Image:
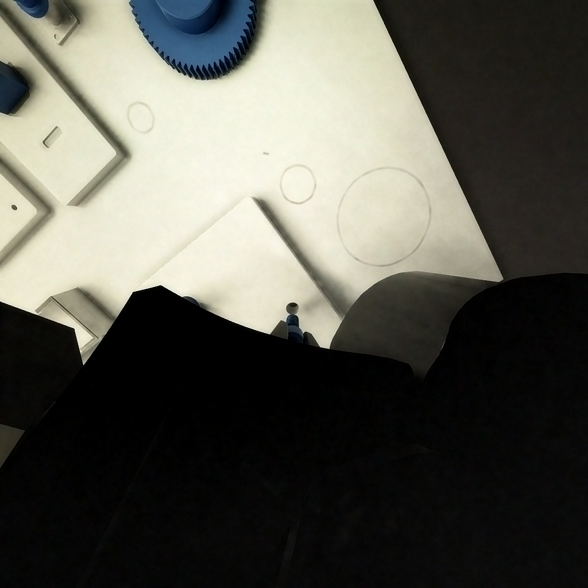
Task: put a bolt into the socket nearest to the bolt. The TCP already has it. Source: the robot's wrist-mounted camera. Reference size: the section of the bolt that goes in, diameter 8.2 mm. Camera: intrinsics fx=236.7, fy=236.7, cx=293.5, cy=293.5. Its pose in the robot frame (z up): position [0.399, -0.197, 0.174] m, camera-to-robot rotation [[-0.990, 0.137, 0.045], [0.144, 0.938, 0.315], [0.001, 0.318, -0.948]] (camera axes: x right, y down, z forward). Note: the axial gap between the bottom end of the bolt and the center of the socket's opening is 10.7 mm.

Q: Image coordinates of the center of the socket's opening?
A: (292, 308)
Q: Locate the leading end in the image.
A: (292, 319)
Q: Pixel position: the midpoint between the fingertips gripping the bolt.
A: (289, 332)
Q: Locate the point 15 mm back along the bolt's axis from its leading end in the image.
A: (292, 330)
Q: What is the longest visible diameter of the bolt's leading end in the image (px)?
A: 12
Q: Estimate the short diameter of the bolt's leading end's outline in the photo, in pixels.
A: 11
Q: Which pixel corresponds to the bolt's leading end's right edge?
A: (298, 319)
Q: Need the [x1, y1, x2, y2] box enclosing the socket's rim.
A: [286, 302, 299, 314]
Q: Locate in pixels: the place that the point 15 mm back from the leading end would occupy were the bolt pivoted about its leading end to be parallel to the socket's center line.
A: (292, 329)
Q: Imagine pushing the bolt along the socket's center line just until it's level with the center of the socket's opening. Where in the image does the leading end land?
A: (292, 313)
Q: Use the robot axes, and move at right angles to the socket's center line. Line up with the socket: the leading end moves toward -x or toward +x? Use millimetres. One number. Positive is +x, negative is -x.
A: -0.5
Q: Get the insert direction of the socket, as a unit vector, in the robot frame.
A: [0.00, 0.00, -1.00]
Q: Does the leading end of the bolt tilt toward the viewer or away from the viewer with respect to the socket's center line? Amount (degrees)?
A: 1° toward
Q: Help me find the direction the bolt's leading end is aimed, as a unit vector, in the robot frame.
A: [-0.01, -0.02, -1.00]
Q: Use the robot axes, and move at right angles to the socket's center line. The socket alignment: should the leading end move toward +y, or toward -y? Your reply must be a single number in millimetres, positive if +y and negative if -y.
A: -3.3
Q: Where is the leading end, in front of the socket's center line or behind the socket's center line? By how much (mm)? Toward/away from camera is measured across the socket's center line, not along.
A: 3.4 mm behind
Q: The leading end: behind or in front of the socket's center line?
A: behind
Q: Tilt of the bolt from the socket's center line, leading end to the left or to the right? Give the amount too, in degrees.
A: 0°
